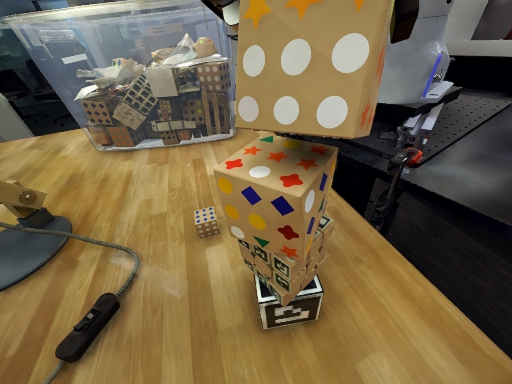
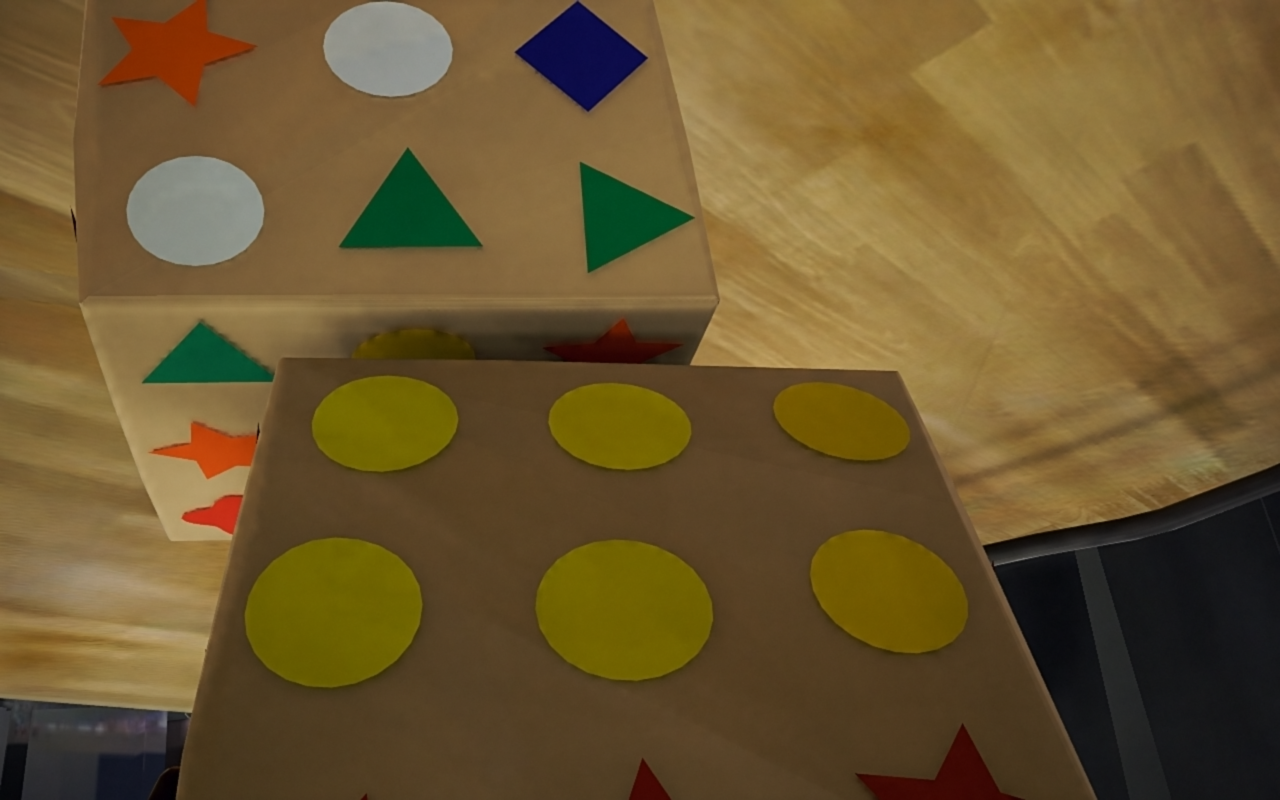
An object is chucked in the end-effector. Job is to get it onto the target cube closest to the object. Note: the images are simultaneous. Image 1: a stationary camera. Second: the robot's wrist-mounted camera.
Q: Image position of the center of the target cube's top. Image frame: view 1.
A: [277, 156]

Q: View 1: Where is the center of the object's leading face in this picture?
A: [307, 133]

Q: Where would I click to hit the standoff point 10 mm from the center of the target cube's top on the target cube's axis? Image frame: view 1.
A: [276, 141]

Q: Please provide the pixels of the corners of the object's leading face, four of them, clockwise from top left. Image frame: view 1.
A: [233, 129], [282, 129], [369, 136], [353, 140]

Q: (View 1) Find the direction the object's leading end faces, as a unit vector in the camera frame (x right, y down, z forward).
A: [-0.06, 0.94, 0.32]

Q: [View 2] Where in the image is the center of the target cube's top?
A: [407, 447]

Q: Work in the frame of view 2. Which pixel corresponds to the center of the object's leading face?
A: [575, 561]

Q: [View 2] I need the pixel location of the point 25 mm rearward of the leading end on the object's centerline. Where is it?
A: [601, 781]

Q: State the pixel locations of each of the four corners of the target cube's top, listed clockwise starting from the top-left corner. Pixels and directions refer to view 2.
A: [65, 310], [725, 312], [611, 529], [167, 550]

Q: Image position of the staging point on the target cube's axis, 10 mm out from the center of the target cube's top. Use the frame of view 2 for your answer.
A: [410, 533]

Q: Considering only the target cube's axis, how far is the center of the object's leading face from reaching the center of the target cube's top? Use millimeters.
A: 15.5 mm

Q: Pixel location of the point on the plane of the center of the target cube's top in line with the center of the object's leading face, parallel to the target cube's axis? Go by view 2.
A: [560, 426]

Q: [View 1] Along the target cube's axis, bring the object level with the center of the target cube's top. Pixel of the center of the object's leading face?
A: [305, 158]

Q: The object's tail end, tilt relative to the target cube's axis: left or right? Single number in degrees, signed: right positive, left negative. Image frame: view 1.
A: 6

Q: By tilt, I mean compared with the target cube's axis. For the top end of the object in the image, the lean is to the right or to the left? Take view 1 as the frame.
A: right

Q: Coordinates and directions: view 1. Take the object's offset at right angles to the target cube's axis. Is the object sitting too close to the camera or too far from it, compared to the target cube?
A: Too close

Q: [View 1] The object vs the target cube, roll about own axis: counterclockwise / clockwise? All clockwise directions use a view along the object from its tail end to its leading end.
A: counterclockwise

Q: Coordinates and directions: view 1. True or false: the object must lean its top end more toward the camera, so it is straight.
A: True

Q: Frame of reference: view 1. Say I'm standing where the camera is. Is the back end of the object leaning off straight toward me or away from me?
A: Away
